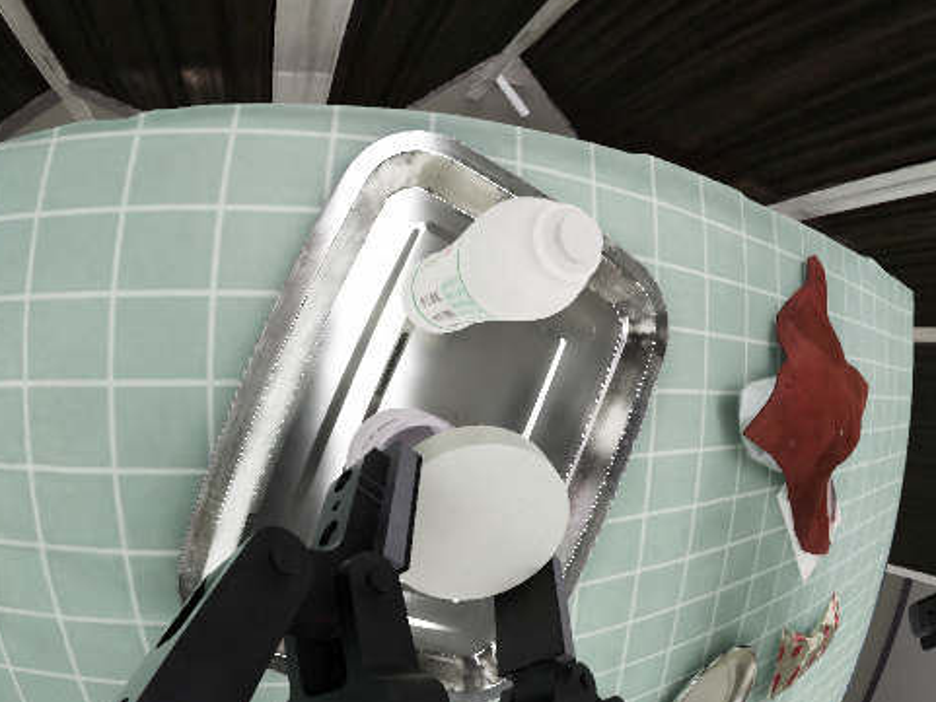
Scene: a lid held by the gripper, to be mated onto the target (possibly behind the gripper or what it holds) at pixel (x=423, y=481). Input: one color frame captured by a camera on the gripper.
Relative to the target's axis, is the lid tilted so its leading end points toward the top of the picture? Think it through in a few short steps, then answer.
Leading end at x=469, y=508
10 mm back along its center line: x=477, y=528
If it were straight, that would be at x=483, y=518
The difference has a component of 10.1 px toward the bottom of the picture
At about 3.45 px/mm, that's 10.1 / 3.45 = 2.9 mm
Its rear end leans asin(2.9 / 10) = 17° that way, so its leading end points toward the top of the picture
Final answer: Yes
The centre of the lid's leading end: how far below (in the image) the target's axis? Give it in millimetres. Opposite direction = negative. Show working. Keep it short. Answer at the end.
Leading end at x=469, y=508, target at x=423, y=481
Gap along the axis ≈ 38.8 mm
Pushed straight on, it lands at x=430, y=478
Its miss has a component of 3.1 px toward the top of the picture
Scale that way ≈ 2.67 px/mm
Offset = 3.1 / 2.67 = 1.2 mm
Final answer: -1.2
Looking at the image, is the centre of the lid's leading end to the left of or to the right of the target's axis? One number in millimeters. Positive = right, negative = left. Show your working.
Leading end at x=469, y=508, target at x=423, y=481
Gap along the axis ≈ 38.8 mm
Pushed straight on, it lands at x=430, y=478
Its miss has a component of 6.5 px right
Scale that way ≈ 2.65 px/mm
Offset = 6.5 / 2.65 = 2.5 mm
Final answer: 2.5
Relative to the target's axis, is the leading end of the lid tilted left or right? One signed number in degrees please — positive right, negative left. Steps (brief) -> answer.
Leading end at x=469, y=508
10 mm back along its center line: x=477, y=528
If it were straight, that would be at x=483, y=518
The difference has a component of 5.1 px left
At about 3.44 px/mm, that's 5.1 / 3.44 = 1.5 mm
Its rear end leans asin(1.5 / 10) = 9° that way, so its leading end points right
Final answer: 9
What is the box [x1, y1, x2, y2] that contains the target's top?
[361, 419, 481, 540]
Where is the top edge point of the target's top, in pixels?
x=422, y=419
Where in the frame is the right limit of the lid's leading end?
x=553, y=504
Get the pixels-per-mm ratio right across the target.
2.7
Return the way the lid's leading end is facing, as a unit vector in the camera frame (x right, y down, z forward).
[-0.21, -0.37, 0.90]
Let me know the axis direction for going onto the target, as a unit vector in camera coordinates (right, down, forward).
[-0.37, -0.08, 0.93]
